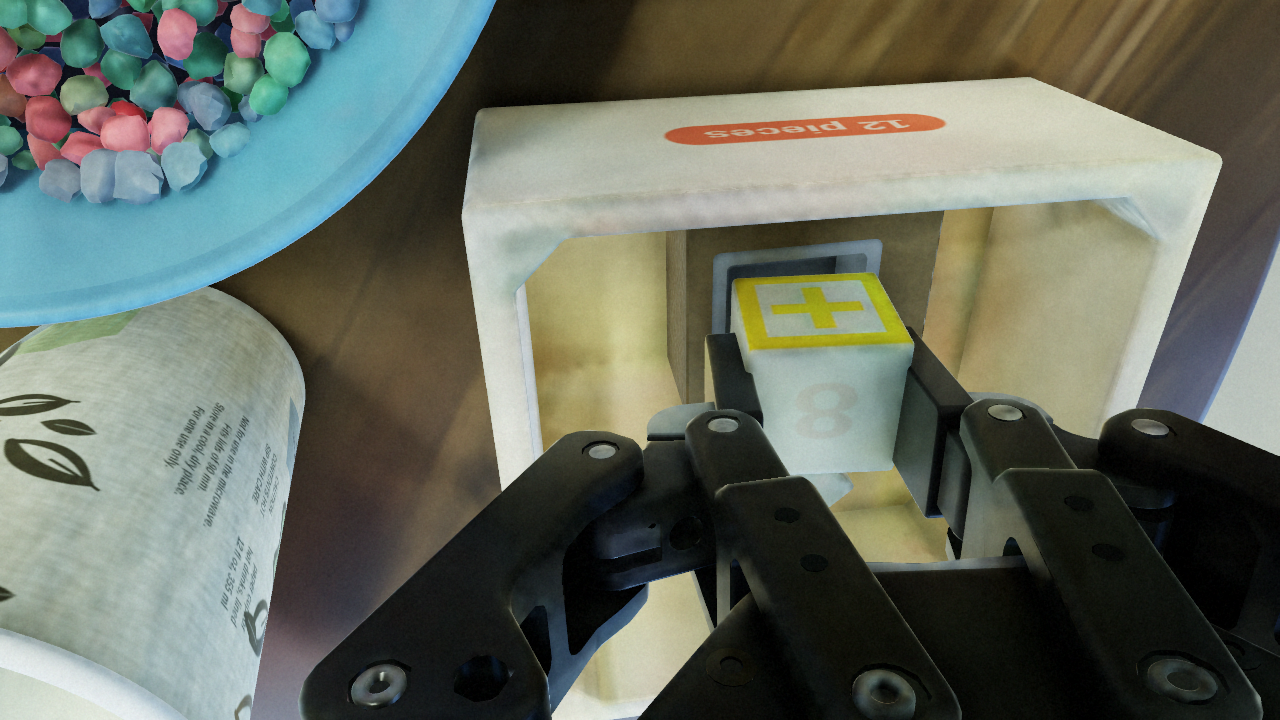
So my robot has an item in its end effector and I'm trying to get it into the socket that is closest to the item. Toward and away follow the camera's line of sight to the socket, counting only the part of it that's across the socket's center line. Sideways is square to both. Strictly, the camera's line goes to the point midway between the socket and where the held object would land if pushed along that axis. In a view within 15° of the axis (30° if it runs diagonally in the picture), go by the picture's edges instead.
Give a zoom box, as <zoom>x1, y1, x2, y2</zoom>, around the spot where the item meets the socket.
<zoom>670, 170, 970, 470</zoom>
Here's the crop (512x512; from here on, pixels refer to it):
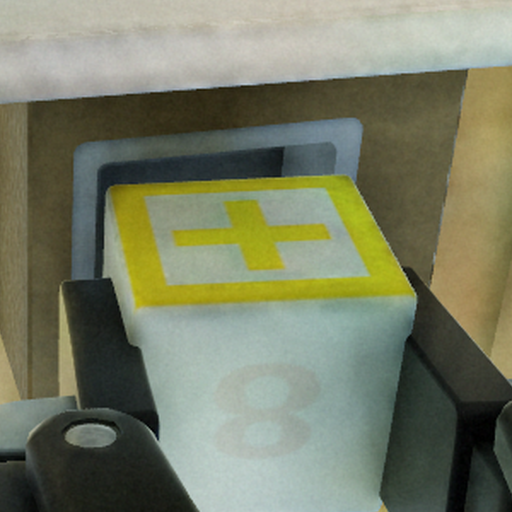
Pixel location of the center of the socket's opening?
[210, 261]
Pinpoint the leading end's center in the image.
[219, 282]
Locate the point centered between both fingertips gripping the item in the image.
[227, 347]
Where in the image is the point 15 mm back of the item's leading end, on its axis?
[242, 349]
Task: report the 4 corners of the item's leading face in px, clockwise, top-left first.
[104, 179], [352, 170], [324, 375], [98, 383]
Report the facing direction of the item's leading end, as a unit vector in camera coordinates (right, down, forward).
[-0.01, -0.54, 0.84]
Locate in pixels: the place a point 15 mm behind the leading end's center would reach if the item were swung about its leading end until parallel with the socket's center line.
[257, 345]
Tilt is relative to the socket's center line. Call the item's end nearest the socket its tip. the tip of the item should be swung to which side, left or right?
left
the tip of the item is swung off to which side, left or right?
right
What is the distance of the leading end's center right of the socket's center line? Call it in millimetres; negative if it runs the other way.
-0.4
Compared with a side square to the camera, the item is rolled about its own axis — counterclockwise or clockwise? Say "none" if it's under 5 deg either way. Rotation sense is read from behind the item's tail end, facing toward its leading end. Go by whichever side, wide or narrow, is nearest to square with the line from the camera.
Clockwise
